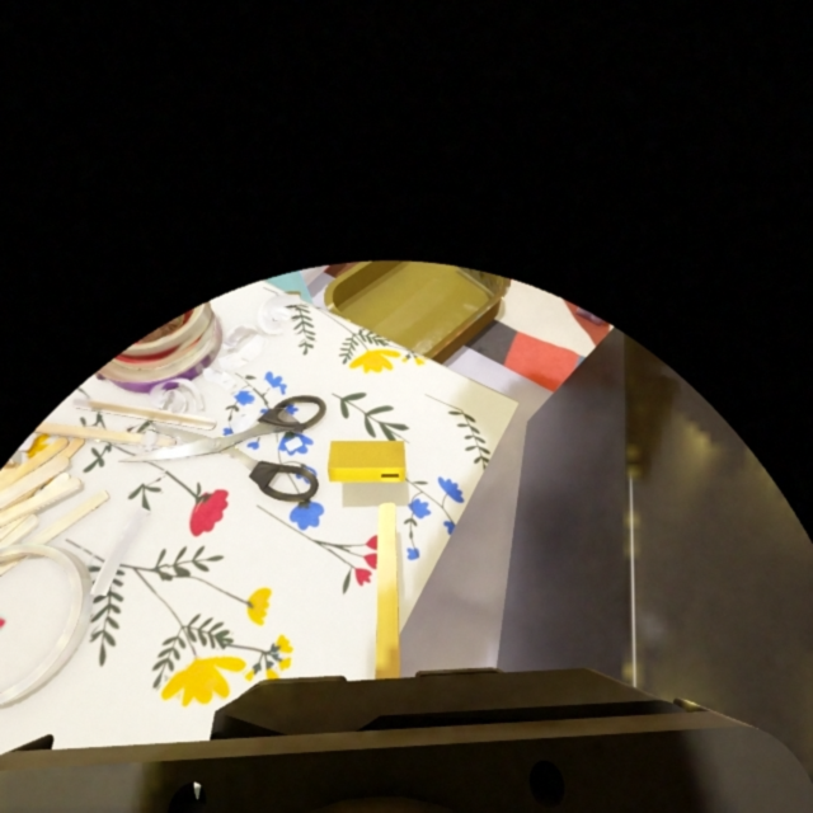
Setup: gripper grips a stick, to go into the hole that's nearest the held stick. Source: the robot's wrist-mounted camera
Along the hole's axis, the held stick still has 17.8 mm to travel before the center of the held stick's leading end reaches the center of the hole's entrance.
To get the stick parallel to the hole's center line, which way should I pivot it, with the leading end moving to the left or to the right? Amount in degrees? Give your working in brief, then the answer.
Leading end at (387, 504)
50 mm back along its center line: (387, 592)
If it were straight, that would be at (388, 599)
The difference has a component of 0.9 px to the left
At about 2.22 px/mm, that's 0.9 / 2.22 = 0.4 mm
Its rear end leans asin(0.4 / 50) = 0° that way
Answer: 0°
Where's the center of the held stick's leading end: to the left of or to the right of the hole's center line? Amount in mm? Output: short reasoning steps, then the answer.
Leading end at (387, 504), hole at (390, 475)
Gap along the axis ≈ 17.8 mm
Pushed straight in, it lands at (386, 478)
Its miss has a component of 3.6 px to the left
Scale that way ≈ 1.69 px/mm
Offset = 3.6 / 1.69 = 2.1 mm
Answer: 2.1 mm left
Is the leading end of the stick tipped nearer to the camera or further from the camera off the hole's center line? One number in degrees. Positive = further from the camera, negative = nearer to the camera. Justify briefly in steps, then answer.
If it were straight, the stick would be seen about 57° from end-on
It's seen about 49° from end-on
Its rear end leans 57 - 49 = 8° nearer to the camera, so its leading end points further from the camera
Answer: +8
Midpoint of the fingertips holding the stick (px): (388, 754)
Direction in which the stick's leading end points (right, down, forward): [-0.05, -0.56, 0.83]
